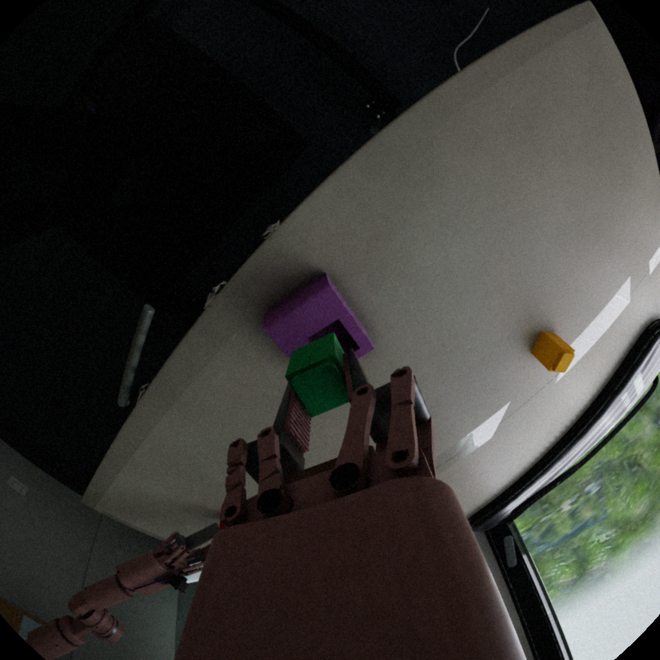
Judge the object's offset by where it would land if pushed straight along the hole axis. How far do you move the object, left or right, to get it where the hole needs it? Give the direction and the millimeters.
9 mm right
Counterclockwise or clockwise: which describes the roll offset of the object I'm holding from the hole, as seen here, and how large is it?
Clockwise, 8°.
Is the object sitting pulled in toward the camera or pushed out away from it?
Pulled in toward the camera, 8 mm.
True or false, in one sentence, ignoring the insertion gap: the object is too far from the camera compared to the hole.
False, it is not too far from the camera.
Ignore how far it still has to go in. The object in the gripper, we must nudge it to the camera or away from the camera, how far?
Away from the camera, 8 mm.
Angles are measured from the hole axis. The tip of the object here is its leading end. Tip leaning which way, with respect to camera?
Away from the camera.
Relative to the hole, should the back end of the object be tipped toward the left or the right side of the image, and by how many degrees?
Toward the right side, 4 degrees
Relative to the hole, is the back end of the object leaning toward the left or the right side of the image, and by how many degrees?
Toward the left side, 4 degrees
